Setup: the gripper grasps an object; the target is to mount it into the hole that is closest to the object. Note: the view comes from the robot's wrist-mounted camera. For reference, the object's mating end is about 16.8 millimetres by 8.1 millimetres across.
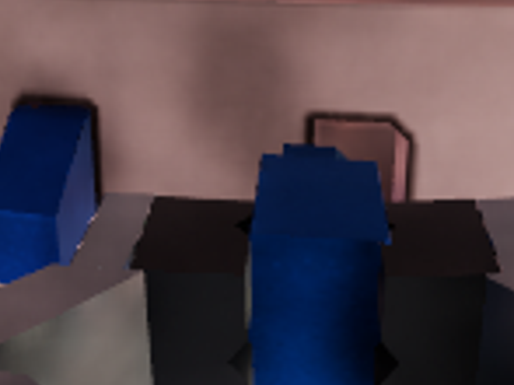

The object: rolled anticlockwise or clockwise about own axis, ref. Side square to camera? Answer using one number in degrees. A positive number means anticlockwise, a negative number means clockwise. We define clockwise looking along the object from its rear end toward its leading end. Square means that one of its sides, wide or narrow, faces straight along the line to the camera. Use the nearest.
-3

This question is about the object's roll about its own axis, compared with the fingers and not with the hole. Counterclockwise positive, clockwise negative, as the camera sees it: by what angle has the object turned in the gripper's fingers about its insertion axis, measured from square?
-3°

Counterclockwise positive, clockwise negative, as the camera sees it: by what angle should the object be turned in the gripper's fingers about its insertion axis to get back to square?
3°

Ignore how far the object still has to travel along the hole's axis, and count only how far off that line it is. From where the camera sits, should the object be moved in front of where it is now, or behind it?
behind

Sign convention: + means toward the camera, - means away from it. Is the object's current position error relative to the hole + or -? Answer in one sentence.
The error is +.

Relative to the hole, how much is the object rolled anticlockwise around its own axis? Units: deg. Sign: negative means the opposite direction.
-2

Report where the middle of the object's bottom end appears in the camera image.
x=314, y=210

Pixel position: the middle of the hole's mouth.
x=358, y=196

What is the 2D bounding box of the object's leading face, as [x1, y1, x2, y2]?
[276, 143, 352, 272]

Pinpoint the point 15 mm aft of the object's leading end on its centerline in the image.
x=313, y=278

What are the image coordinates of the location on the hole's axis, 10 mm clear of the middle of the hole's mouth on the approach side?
x=362, y=234

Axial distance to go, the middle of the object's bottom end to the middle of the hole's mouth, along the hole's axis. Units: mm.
8 mm

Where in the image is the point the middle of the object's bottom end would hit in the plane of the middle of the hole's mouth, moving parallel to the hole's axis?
x=314, y=182
